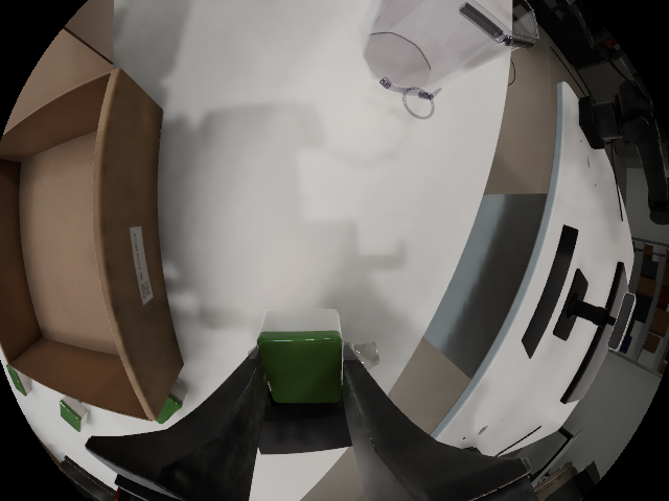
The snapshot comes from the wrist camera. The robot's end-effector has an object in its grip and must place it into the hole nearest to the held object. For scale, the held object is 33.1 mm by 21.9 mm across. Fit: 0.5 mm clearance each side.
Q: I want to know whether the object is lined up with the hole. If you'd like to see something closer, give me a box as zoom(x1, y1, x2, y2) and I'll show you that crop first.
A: zoom(250, 270, 450, 470)
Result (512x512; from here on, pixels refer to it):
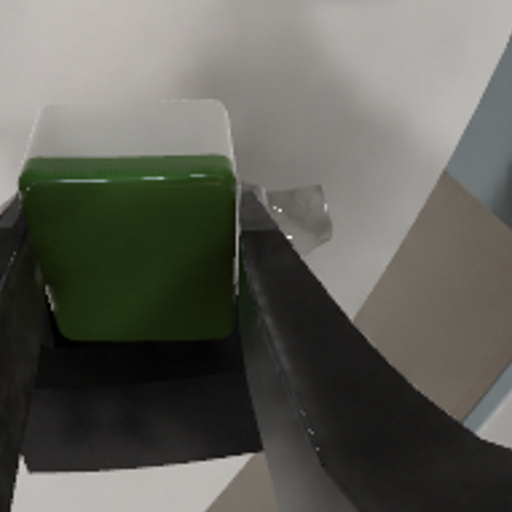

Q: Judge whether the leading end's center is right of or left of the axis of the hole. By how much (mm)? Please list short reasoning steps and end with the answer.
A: Leading end at (147, 302), hole at (120, 308)
Gap along the axis ≈ 7.1 mm
Pushed straight in, it lands at (149, 326)
Its miss has a component of 26.8 px right
Scale that way ≈ 4.78 px/mm
Offset = 26.8 / 4.78 = 5.6 mm
Answer: 5.6 mm right

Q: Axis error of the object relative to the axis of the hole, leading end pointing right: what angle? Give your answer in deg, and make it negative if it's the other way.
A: 2

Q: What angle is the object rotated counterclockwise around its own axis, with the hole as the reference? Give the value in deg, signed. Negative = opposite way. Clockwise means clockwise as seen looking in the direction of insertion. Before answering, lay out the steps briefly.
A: Across its leading end, its midline runs from (68, 301) to (228, 299)
Matched to the hole, that would run from (68, 310) to (226, 291)
So it's rolled about 8° clockwise
Answer: -8

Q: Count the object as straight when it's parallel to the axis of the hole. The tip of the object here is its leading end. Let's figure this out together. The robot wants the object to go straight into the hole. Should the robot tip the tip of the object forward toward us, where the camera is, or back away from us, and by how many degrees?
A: Forward toward us, 11 degrees.

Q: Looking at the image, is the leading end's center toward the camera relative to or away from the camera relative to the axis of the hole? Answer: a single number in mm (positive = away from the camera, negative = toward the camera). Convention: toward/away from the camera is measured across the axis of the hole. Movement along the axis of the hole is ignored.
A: -6.5

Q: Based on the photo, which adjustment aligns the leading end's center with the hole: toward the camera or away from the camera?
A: away

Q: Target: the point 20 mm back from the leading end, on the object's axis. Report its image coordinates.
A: (138, 237)

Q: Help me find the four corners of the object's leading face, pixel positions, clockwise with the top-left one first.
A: (73, 263), (224, 261), (232, 341), (62, 344)

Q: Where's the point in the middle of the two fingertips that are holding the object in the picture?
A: (138, 223)

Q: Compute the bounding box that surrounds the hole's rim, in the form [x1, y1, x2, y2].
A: [39, 269, 209, 348]

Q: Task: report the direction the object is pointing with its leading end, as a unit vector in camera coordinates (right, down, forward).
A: [0.01, 0.94, 0.35]

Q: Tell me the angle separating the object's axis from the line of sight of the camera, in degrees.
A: 37

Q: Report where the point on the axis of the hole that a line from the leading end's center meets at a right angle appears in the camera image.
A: (118, 284)

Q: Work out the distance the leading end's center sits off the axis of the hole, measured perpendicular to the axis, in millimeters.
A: 8.6

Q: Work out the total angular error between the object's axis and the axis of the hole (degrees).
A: 11
